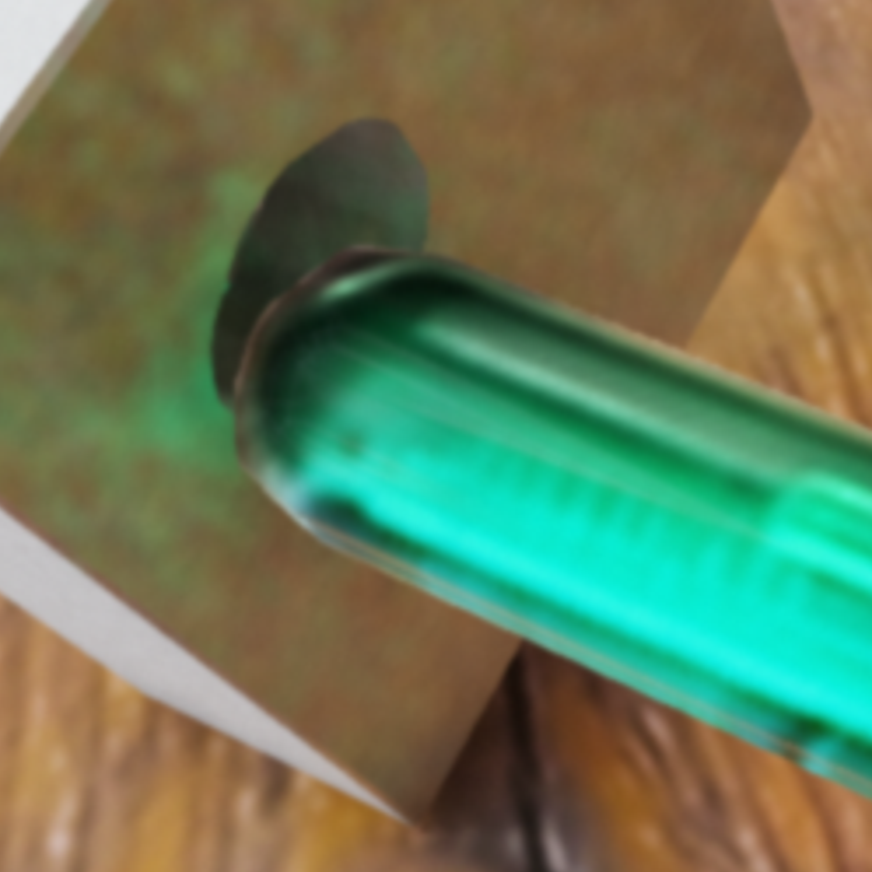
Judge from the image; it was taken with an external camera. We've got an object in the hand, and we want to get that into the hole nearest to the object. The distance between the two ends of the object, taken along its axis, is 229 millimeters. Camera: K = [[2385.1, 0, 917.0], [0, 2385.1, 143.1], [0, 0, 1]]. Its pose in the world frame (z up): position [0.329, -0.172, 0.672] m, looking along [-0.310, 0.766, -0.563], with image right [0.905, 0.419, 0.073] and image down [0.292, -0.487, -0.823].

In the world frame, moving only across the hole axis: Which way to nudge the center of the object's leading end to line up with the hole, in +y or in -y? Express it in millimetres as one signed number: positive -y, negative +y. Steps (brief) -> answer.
Move down in the image ≈ -5.1 mm, along [-0.03, -0.73, -0.69]
Move away from the camera ≈ 3.3 mm, along [0.02, 0.69, -0.73]
y: -5.1 × -0.73 + 3.3 × 0.69 = 6.0 mm
=> -6.0
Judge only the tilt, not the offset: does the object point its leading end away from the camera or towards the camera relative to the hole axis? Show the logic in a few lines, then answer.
If it were straight, the object would be seen about 58° from end-on
It's seen about 60° from end-on
Its rear end leans 60 - 58 = 2° away from the camera, so its leading end points towards the camera
=> Towards
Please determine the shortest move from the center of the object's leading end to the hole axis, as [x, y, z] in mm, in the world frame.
[0.2, 6.0, 1.1]
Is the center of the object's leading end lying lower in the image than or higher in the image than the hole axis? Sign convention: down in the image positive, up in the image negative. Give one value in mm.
5.1
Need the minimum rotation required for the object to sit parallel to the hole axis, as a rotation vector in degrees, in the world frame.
[0, -2, -1]
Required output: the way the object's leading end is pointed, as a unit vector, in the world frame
[-1.00, 0.02, 0.03]
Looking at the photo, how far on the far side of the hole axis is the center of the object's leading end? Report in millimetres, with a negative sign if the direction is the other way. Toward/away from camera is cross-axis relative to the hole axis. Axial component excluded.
-3.3
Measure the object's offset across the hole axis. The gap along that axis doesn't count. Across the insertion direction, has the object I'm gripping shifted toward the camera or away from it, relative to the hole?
It has shifted toward the camera.
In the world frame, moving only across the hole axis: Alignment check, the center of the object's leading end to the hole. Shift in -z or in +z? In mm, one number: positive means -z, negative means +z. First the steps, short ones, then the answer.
Move down in the image ≈ -5.1 mm, along [-0.03, -0.73, -0.69]
Move away from the camera ≈ 3.3 mm, along [0.02, 0.69, -0.73]
z: -5.1 × -0.69 + 3.3 × -0.73 = 1.1 mm
=> -1.1
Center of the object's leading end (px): [281, 351]
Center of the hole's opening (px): [326, 279]
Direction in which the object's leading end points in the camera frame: [-0.89, -0.33, 0.31]
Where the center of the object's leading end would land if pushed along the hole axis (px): [265, 344]
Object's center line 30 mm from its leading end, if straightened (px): [702, 529]
